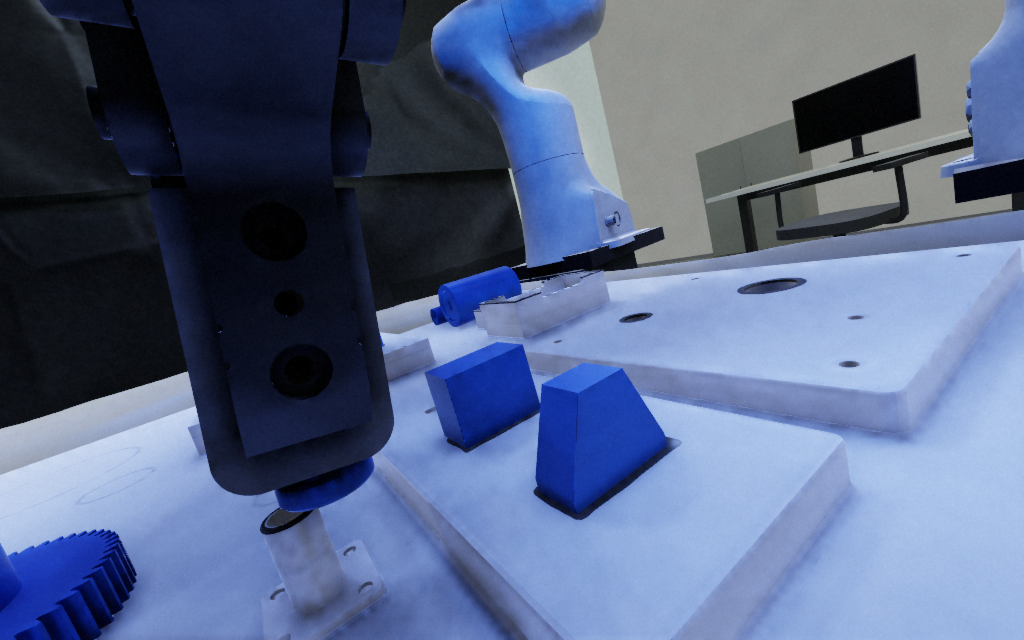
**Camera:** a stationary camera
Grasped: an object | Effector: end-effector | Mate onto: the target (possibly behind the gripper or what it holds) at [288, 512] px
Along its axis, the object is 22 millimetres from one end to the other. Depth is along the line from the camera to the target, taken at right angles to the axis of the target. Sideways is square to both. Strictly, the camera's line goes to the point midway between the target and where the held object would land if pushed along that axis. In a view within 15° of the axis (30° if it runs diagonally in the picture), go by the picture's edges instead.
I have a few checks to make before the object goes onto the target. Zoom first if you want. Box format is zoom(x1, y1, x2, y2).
zoom(220, 390, 460, 630)
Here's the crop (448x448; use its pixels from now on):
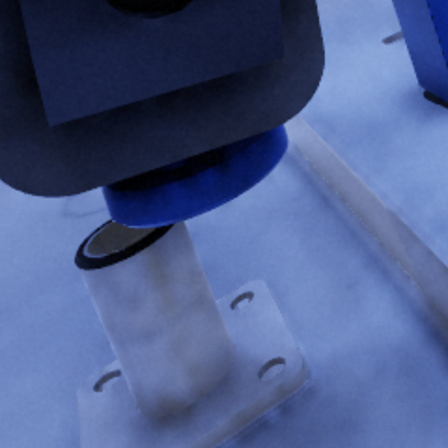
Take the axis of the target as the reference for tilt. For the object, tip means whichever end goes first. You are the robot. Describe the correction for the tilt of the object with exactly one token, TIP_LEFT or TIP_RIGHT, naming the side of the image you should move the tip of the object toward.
TIP_RIGHT
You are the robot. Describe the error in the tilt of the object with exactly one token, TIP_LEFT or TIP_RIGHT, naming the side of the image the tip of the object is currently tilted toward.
TIP_LEFT
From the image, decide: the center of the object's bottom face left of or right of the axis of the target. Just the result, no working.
Right
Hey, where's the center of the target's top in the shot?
[127, 228]
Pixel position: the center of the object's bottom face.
[204, 178]
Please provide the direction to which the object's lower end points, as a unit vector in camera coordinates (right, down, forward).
[0.21, 0.97, 0.14]
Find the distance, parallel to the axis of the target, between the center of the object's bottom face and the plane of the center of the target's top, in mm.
2 mm
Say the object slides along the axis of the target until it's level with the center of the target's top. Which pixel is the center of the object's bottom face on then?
[212, 198]
